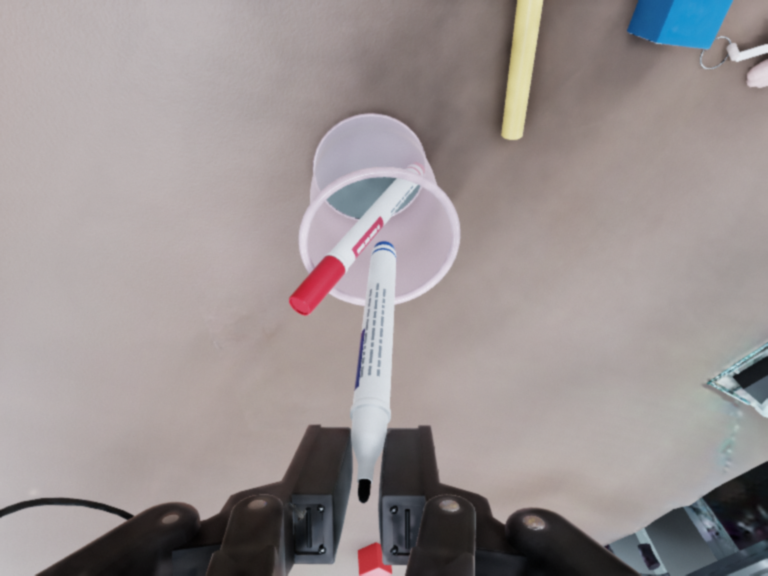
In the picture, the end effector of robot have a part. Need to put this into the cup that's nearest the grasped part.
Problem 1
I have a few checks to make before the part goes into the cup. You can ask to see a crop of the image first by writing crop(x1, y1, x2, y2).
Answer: crop(240, 100, 540, 400)
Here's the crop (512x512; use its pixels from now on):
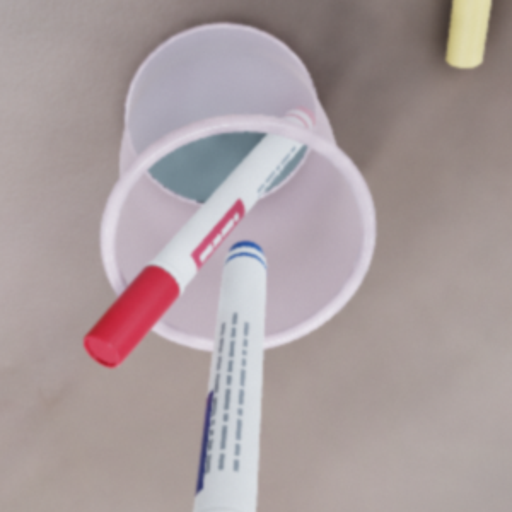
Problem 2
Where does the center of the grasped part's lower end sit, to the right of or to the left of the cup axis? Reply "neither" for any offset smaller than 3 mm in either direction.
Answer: neither
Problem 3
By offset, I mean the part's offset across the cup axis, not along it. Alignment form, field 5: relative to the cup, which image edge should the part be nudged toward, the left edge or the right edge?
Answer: Left edge
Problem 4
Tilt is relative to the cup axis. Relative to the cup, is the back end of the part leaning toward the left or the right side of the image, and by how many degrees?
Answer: Toward the left side, 8 degrees
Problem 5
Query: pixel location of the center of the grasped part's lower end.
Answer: [246, 255]
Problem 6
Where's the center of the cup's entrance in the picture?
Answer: [240, 249]
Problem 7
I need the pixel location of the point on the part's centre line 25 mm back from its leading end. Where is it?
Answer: [242, 303]
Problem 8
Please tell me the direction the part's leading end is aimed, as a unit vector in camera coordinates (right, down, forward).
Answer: [0.05, -0.63, 0.77]
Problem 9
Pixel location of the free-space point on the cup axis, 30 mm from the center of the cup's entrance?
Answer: [250, 304]
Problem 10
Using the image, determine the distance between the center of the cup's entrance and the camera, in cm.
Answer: 26.3 cm
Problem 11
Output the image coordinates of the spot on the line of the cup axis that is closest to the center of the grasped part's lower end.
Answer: [241, 255]
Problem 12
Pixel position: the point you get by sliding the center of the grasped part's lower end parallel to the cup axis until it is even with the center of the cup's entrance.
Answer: [245, 248]
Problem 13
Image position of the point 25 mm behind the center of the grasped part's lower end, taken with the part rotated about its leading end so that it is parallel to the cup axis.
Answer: [254, 301]
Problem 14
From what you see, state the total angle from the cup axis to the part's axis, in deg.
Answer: 8
